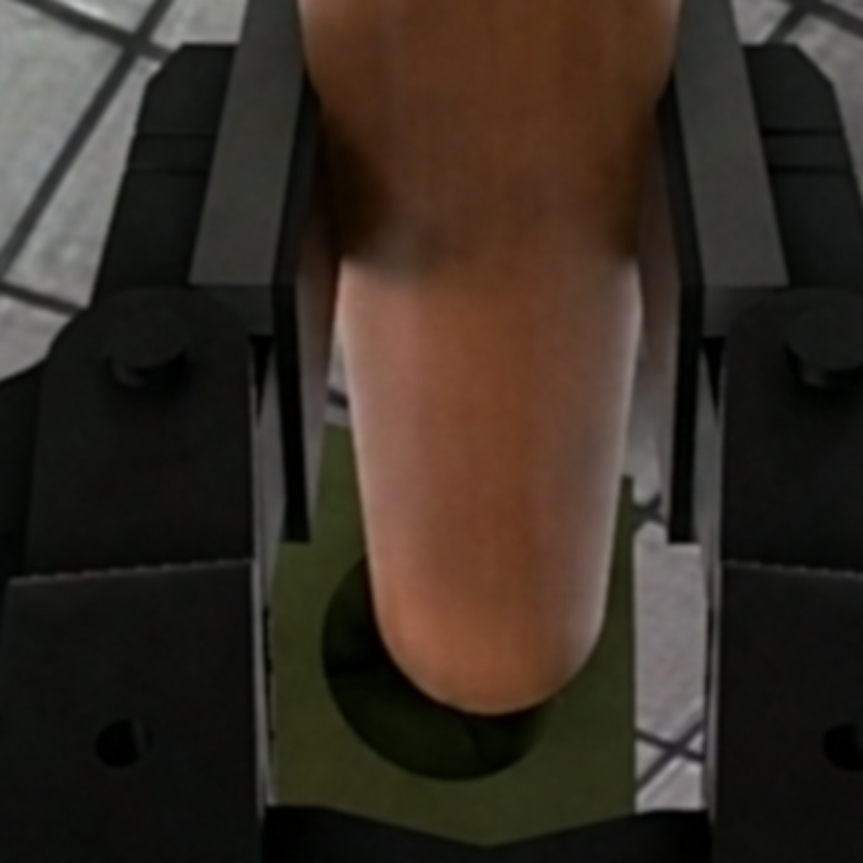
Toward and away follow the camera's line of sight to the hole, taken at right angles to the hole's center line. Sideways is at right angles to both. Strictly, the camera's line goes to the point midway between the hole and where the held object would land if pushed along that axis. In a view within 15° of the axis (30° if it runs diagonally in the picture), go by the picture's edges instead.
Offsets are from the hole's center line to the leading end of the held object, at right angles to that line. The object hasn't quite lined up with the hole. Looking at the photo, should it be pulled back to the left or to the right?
It should be pulled back to the left.

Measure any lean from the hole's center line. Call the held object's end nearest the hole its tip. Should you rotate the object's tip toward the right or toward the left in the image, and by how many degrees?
Toward the left, 8.6°

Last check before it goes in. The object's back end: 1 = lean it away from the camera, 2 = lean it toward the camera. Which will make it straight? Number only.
1
